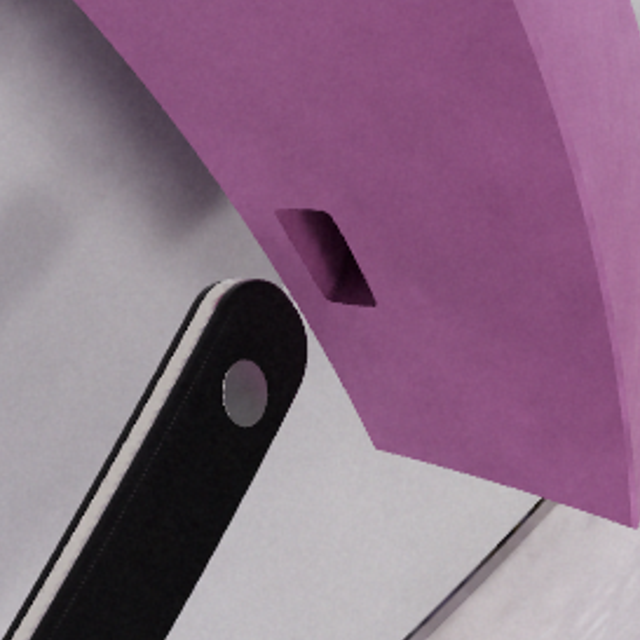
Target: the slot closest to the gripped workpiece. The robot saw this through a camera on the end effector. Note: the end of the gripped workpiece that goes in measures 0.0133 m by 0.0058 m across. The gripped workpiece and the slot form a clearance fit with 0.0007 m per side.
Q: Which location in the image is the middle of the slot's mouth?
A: [327, 258]
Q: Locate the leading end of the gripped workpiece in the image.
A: [273, 296]
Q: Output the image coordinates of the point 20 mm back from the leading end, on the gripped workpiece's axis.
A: [189, 454]
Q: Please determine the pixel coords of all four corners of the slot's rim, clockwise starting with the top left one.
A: [270, 208], [329, 209], [380, 308], [325, 301]
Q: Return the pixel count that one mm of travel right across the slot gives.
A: 9.5
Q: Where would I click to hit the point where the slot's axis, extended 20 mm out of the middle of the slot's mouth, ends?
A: [257, 400]
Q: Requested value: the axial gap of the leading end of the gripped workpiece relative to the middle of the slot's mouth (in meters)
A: 0.0101 m
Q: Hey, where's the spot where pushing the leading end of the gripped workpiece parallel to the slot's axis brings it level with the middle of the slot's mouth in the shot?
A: [307, 227]
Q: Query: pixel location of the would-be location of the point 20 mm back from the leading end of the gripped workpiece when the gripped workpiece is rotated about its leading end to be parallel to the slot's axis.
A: [189, 454]
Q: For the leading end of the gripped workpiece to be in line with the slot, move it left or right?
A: Right
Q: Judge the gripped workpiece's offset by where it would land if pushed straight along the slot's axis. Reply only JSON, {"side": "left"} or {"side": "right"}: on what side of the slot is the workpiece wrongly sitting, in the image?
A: {"side": "left"}
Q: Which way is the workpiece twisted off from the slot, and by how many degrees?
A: Counterclockwise, 7°
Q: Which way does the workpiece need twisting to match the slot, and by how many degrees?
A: Clockwise, 7°
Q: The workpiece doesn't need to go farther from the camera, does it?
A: Yes, it does.
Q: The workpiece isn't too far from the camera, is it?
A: No, it isn't.
